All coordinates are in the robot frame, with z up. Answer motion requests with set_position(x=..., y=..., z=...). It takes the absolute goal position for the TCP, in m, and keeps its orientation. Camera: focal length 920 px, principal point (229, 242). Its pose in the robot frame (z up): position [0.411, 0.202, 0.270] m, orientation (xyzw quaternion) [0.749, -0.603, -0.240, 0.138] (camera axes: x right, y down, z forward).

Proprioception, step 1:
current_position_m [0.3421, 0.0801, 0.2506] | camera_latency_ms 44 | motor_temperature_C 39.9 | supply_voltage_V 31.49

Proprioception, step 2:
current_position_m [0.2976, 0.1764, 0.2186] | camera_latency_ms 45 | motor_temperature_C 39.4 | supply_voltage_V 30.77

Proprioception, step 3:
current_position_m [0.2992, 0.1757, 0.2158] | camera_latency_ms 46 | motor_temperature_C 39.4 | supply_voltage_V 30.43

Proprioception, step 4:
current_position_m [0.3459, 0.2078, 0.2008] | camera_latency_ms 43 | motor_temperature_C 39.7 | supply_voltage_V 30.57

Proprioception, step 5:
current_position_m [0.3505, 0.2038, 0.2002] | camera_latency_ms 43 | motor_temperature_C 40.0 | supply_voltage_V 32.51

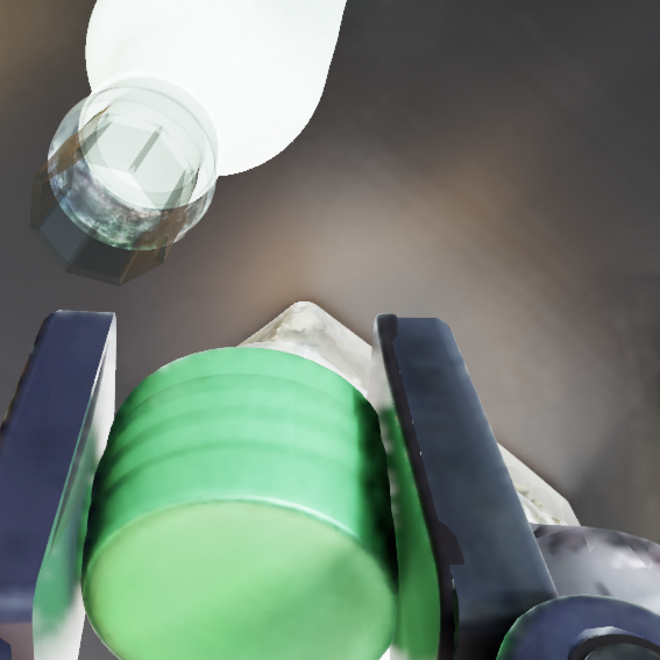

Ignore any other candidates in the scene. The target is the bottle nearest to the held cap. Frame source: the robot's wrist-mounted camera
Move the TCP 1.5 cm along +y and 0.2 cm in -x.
set_position(x=0.3485, y=0.2188, z=0.2002)
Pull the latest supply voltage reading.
32.51 V
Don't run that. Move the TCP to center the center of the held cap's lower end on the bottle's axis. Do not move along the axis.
set_position(x=0.3438, y=0.2317, z=0.2002)
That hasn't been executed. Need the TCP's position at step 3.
[0.2992, 0.1757, 0.2158]
